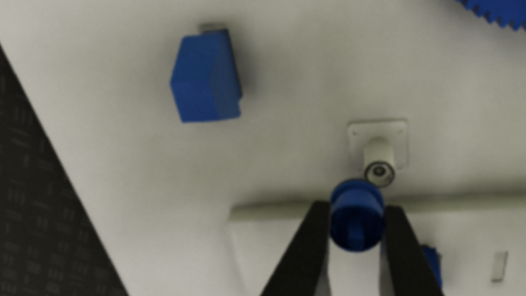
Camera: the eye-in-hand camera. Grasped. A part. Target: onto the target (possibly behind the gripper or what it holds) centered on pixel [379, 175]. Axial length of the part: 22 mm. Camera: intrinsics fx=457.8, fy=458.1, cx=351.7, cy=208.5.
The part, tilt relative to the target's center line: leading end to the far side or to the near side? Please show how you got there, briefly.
If it were straight, the part would be seen about 35° from end-on
It's seen about 25° from end-on
Its rear end leans 35 - 25 = 10° to the near side, so its leading end points to the far side
Answer: far side
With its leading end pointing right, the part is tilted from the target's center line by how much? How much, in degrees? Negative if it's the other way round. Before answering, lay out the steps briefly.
Leading end at [356, 202]
20 mm back along its center line: [356, 239]
If it were straight, that would be at [354, 252]
The difference has a component of 1.6 px right
At about 4.32 px/mm, that's 1.6 / 4.32 = 0.4 mm
Its rear end leans asin(0.4 / 20) = 1° that way, so its leading end points left
Answer: -1
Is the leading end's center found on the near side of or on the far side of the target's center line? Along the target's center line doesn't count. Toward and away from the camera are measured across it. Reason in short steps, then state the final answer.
Leading end at [356, 202], target at [379, 175]
Gap along the axis ≈ 6.8 mm
Pushed straight on, it lands at [357, 189]
Its miss has a component of 13.6 px to the far side
Scale that way ≈ 3.05 px/mm
Offset = 13.6 / 3.05 = 4.5 mm
Answer: far side
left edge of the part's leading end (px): [329, 203]
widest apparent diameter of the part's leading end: 55 px
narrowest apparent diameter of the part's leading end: 50 px
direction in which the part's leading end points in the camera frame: [0.01, -0.43, 0.90]
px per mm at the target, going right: 3.7
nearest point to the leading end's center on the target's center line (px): [380, 188]
